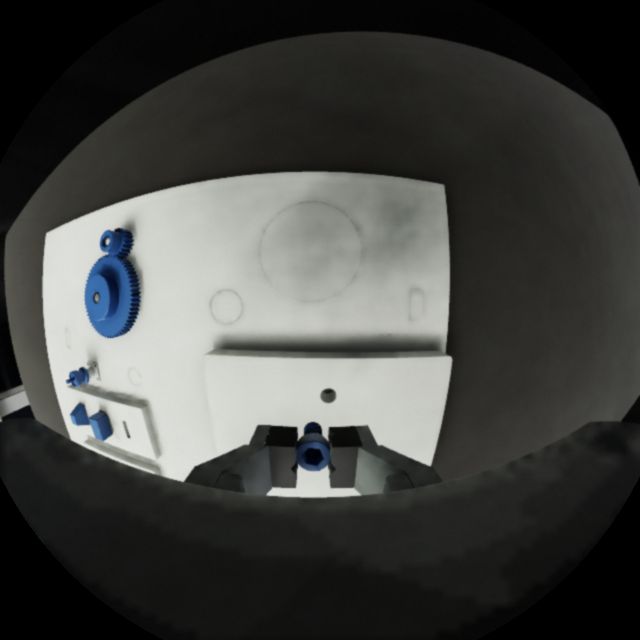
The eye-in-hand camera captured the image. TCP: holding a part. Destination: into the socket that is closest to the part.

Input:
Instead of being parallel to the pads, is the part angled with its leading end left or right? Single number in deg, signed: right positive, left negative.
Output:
1
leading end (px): (312, 429)
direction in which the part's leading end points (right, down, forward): [-0.02, 0.09, 1.00]
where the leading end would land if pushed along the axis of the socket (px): (314, 400)
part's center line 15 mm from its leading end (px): (312, 442)
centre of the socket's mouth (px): (328, 395)
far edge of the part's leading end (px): (313, 437)
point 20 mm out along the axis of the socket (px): (329, 412)
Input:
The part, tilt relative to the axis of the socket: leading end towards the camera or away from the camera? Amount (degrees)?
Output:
12° away
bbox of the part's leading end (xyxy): [303, 421, 321, 437]
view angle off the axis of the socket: 24°
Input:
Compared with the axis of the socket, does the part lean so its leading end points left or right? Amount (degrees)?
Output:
1° left
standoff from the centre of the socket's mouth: 31.7 mm
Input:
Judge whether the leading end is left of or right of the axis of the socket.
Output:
left
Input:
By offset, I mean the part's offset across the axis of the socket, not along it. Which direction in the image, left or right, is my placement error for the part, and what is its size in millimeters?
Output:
Left, 8.1 mm
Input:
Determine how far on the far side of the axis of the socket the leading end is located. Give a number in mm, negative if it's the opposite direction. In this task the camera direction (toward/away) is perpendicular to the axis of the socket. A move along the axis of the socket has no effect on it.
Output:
3.1
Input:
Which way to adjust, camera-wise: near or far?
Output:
Near.
